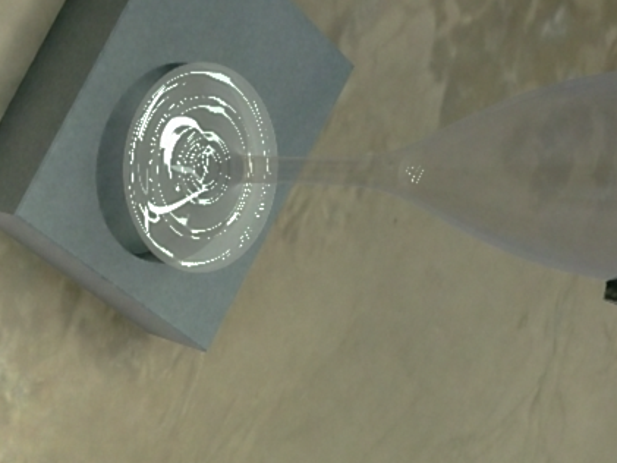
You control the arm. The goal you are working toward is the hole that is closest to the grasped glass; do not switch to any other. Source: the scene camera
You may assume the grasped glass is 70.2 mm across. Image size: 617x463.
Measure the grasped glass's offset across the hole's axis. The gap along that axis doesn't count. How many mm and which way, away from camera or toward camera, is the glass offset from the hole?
13 mm toward the camera.
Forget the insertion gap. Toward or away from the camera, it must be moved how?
Away from the camera
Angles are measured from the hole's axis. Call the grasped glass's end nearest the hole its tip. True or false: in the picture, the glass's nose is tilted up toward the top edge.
False
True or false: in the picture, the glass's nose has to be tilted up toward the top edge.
True
